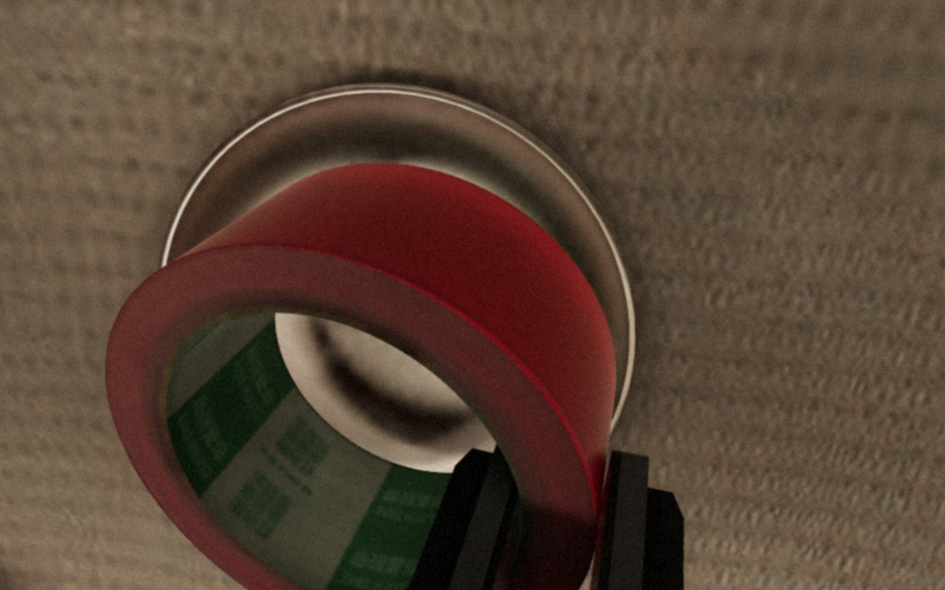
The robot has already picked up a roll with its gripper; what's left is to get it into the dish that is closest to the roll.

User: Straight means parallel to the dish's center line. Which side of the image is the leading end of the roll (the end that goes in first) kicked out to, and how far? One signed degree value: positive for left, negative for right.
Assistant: -9°
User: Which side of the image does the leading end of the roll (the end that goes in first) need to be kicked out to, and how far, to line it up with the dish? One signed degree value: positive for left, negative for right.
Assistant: 9°
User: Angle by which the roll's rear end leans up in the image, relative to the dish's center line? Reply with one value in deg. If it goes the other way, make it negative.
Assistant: -13
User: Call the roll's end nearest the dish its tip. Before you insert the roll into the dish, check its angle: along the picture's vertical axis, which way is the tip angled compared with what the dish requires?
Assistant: Up
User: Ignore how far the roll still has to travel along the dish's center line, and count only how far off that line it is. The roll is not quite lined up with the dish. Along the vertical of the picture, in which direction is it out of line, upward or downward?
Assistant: Upward
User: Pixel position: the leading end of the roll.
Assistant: [408, 360]
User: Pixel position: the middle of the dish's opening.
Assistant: [385, 344]
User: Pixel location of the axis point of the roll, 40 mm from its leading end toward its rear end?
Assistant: [339, 471]
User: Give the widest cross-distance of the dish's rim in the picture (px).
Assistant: 475 px
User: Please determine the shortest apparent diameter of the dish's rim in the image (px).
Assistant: 434 px
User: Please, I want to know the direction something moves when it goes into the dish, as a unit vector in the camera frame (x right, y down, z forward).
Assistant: [0.13, -0.30, 0.94]
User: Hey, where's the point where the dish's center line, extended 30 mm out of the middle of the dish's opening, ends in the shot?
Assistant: [355, 387]
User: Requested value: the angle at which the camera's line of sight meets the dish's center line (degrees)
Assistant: 25 degrees
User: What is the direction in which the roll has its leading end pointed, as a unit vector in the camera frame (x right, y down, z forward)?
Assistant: [0.28, -0.50, 0.82]
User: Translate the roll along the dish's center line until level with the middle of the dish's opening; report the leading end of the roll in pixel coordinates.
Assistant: [423, 336]
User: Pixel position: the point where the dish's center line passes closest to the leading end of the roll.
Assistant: [367, 369]
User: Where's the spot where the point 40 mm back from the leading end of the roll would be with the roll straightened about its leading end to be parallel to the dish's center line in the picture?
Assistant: [365, 436]
